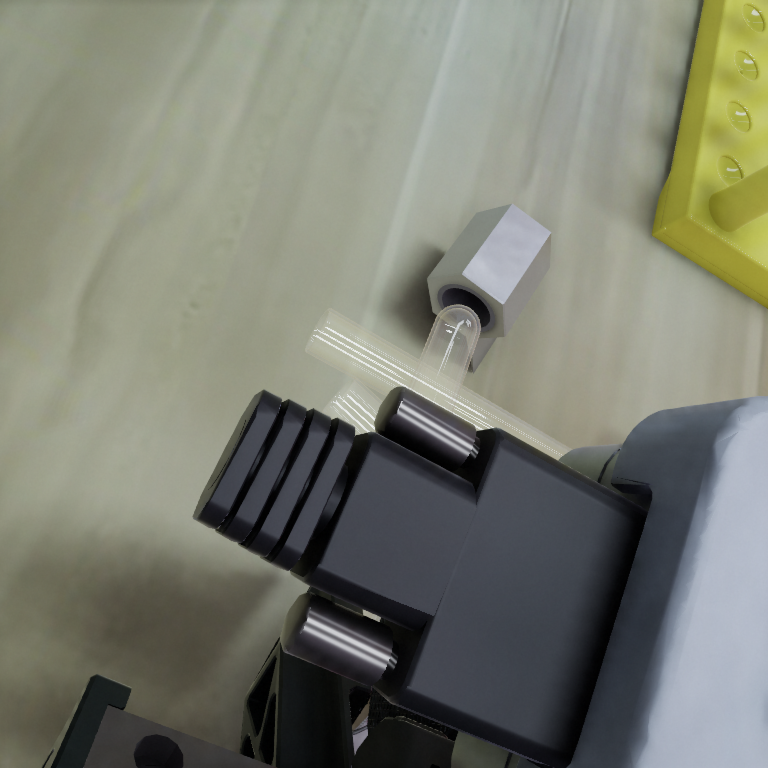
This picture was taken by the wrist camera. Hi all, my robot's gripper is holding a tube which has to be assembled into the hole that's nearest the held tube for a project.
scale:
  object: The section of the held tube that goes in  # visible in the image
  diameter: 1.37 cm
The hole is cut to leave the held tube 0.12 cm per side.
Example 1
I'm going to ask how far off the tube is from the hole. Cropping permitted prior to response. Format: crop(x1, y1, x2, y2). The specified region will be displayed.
crop(370, 230, 530, 390)
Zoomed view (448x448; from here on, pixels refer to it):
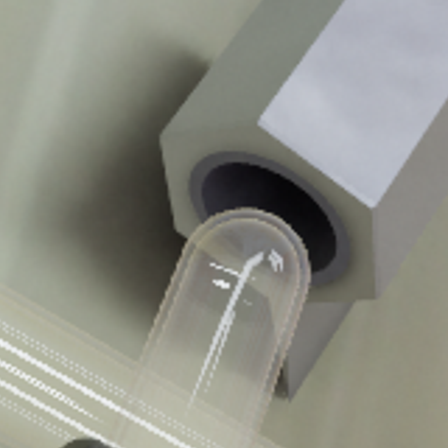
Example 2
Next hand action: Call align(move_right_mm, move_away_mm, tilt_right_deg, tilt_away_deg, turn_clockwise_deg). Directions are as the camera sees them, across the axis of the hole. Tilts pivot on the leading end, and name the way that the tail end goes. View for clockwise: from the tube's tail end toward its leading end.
align(0.3, 1.0, -13, -3, 0)
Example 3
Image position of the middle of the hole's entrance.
(268, 219)
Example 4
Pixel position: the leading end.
(263, 221)
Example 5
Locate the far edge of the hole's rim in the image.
(244, 254)
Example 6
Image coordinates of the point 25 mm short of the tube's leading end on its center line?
(188, 424)
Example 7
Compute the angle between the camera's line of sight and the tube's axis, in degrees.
59.4 degrees
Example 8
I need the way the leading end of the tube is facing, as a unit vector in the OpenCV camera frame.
[0.35, -0.86, 0.38]
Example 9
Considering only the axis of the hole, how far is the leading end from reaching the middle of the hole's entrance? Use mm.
1 mm
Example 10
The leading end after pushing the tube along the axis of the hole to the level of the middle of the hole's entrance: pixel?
(268, 213)
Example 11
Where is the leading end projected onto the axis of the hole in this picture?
(263, 226)
